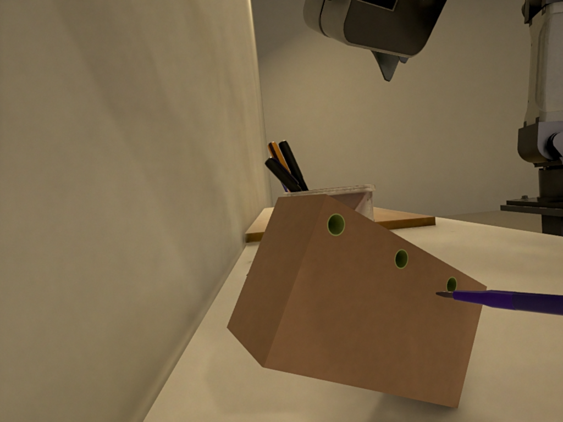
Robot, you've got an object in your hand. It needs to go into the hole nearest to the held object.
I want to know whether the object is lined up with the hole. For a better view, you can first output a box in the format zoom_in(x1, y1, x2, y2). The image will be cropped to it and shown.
zoom_in(353, 190, 563, 400)
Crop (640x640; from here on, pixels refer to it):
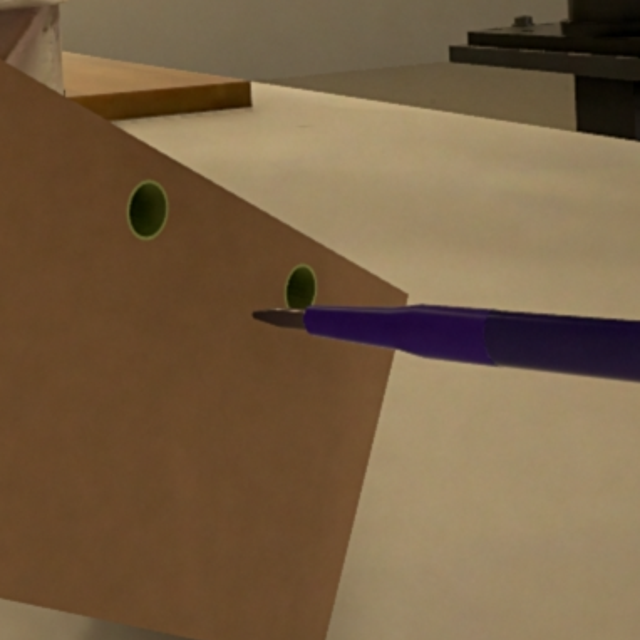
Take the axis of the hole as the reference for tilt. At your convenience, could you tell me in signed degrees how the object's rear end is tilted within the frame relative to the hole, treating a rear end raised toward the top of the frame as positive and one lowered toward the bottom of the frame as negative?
+9°
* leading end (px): [254, 314]
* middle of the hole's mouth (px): [147, 210]
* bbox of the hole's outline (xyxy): [128, 182, 166, 237]
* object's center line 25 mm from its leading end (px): [591, 347]
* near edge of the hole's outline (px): [129, 205]
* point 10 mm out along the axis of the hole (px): [233, 225]
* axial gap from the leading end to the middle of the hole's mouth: 13.2 mm
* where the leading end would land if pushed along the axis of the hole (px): [137, 283]
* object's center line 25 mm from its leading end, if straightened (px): [594, 406]
